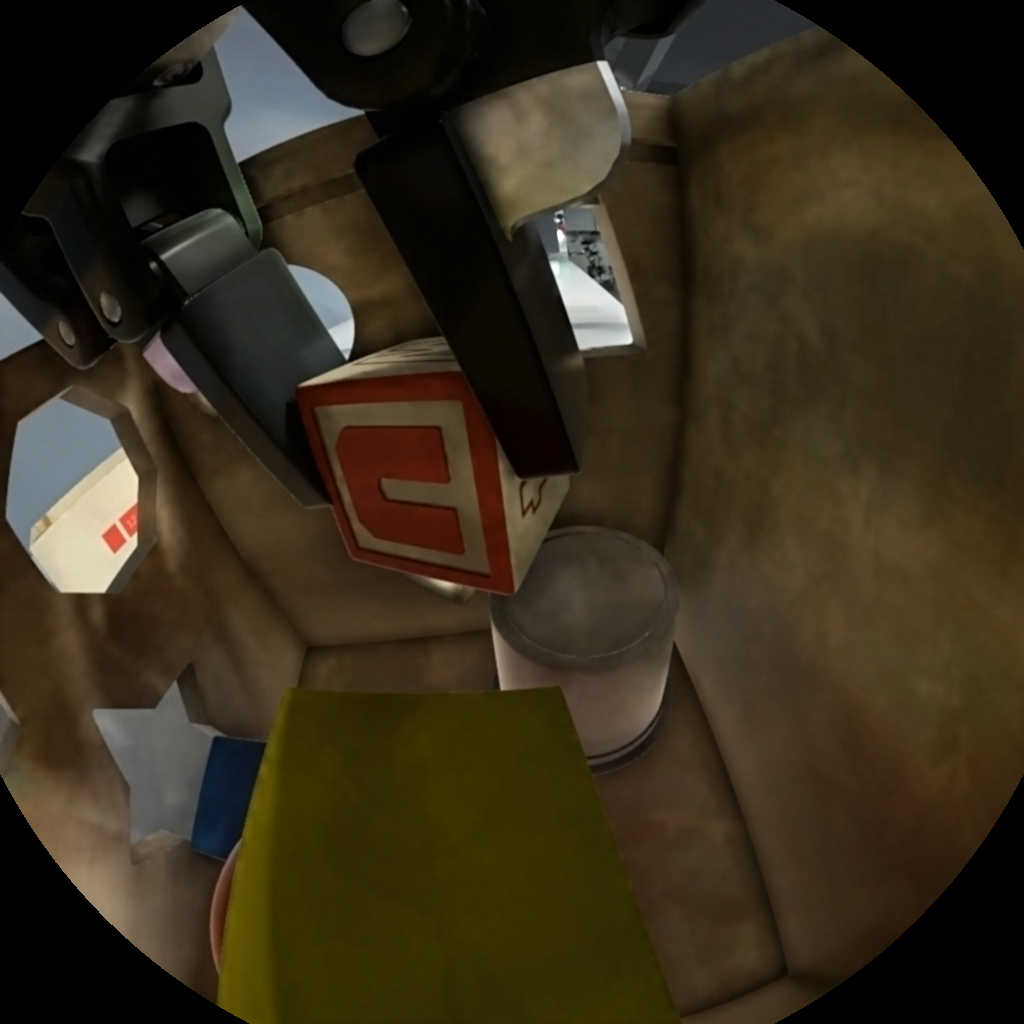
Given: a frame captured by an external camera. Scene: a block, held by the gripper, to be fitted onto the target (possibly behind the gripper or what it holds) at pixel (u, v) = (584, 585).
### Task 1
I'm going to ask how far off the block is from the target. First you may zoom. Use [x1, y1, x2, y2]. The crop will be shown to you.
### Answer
[290, 180, 810, 700]
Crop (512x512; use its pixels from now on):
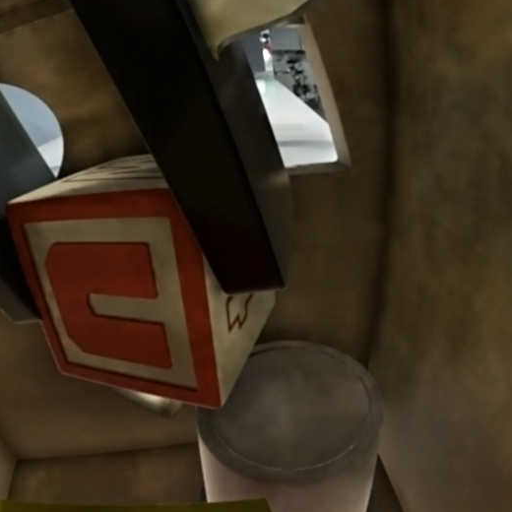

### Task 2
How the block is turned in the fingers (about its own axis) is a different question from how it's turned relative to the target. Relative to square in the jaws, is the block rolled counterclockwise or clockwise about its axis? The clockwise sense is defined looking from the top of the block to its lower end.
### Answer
clockwise

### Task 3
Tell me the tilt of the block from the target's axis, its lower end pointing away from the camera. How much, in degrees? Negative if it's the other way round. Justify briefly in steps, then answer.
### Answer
Lower end at x=173, y=337
20 mm back along its center line: x=152, y=229
If it were straight, that would be at x=148, y=234
The difference has a component of 4.3 px farther from the camera
At about 2.63 px/mm, that's 4.3 / 2.63 = 1.6 mm
Its top leans asin(1.6 / 20) = 5° that way, so its lower end points closer to the camera
=> -5

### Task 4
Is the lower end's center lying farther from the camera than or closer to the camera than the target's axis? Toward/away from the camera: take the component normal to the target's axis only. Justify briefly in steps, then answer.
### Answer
Lower end at x=173, y=337, target at x=289, y=399
Gap along the axis ≈ 15.6 mm
Pushed straight on, it lands at x=188, y=397
Its miss has a component of 15.8 px farther from the camera
Scale that way ≈ 3.74 px/mm
Offset = 15.8 / 3.74 = 4.2 mm
=> farther

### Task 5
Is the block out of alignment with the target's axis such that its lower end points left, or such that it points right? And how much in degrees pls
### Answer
2° left

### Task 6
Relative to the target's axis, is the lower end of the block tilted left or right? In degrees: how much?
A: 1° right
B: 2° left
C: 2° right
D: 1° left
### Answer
B

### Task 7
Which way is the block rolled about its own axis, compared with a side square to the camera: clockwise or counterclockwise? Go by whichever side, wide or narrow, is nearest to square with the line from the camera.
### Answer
clockwise

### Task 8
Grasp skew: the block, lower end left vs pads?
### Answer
yes
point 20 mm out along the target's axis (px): x=289, y=316
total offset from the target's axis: 20.3 mm
